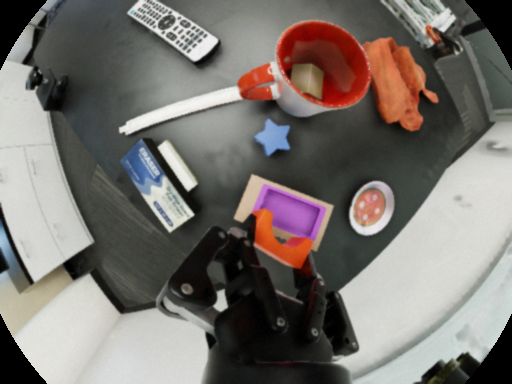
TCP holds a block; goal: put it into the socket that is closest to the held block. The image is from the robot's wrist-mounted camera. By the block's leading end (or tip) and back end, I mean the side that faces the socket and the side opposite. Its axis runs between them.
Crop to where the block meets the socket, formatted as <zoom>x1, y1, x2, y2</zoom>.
<zoom>190, 130, 380, 320</zoom>
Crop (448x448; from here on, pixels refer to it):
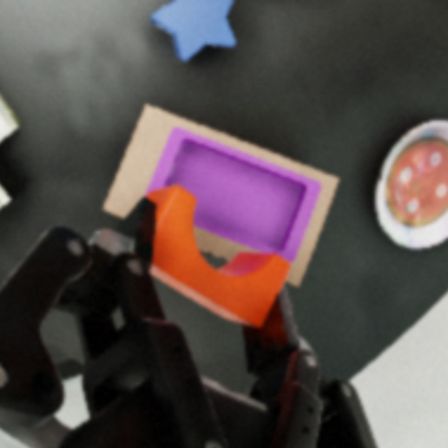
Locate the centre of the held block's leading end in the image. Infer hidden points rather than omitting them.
[188, 257]
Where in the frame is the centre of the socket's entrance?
[233, 194]
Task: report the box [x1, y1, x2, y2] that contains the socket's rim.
[156, 136, 308, 252]
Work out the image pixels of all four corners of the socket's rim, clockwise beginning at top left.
[183, 136], [308, 185], [283, 252], [156, 202]
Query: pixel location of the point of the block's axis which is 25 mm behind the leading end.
[216, 260]
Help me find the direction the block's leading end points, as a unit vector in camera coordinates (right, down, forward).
[-0.36, 0.18, 0.92]
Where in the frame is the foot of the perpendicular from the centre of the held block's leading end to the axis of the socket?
[237, 191]
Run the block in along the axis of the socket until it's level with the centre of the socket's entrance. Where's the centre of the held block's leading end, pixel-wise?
[190, 252]
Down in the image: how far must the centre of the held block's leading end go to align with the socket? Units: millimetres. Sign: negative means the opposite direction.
-27.9
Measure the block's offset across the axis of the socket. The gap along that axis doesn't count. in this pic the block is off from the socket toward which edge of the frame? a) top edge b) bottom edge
b
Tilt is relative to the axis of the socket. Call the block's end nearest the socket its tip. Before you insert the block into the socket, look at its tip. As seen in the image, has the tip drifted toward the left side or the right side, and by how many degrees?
The left side, 27 degrees
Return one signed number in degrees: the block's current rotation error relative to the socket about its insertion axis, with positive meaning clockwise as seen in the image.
10
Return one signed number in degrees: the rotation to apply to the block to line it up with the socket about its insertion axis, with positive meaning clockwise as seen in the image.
-10
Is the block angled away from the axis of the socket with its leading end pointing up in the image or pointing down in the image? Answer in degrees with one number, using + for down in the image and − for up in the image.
2
